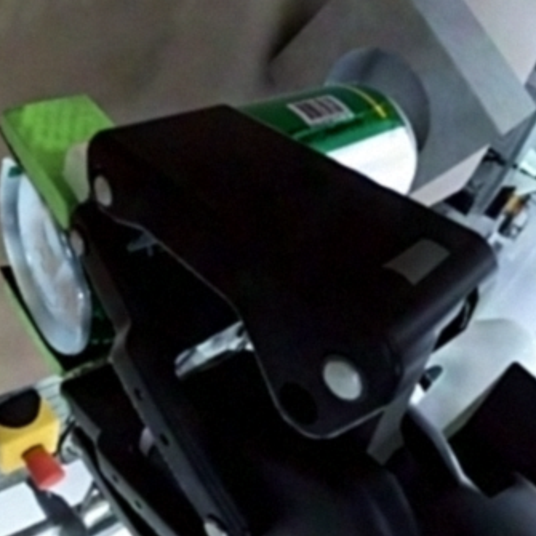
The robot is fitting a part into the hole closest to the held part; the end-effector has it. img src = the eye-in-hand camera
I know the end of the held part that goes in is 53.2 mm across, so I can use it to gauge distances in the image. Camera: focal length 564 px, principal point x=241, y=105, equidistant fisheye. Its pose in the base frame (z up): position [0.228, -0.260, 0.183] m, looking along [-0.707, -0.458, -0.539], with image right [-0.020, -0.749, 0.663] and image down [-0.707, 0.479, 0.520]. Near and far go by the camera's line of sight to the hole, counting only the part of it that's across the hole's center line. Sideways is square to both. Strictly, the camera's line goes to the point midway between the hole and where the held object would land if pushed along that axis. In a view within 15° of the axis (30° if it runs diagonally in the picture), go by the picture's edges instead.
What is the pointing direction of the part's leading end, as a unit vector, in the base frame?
[-0.35, -0.93, 0.07]

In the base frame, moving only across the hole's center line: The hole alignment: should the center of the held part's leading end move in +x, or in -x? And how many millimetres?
-x, 1.9 mm

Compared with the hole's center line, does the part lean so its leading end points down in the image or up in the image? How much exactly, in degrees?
down, 4°

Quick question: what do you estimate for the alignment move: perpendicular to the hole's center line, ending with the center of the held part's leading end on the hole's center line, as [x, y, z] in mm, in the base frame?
[-1.9, 0.7, -17.1]

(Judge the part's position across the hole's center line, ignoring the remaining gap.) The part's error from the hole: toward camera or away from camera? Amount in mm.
Toward camera, 11.9 mm.

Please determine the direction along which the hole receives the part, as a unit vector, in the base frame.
[-0.35, -0.94, 0.00]

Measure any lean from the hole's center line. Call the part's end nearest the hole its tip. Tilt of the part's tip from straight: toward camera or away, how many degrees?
Toward, 2°

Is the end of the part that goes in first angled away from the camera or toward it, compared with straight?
toward

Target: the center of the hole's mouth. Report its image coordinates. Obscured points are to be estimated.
x=373, y=111

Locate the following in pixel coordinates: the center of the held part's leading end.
x=365, y=147

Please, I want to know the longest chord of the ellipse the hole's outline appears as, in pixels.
127 px

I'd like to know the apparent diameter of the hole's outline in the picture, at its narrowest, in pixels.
104 px

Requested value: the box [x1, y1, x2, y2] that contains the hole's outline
[323, 47, 430, 172]

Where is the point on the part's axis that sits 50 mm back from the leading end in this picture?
x=273, y=179

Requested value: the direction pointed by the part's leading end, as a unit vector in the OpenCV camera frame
[0.75, -0.16, 0.64]

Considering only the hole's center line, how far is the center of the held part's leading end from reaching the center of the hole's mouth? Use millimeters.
31.8 mm

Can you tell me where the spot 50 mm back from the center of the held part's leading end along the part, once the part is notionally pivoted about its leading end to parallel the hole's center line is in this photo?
x=280, y=186

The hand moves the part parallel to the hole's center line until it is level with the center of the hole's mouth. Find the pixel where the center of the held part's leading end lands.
x=405, y=127
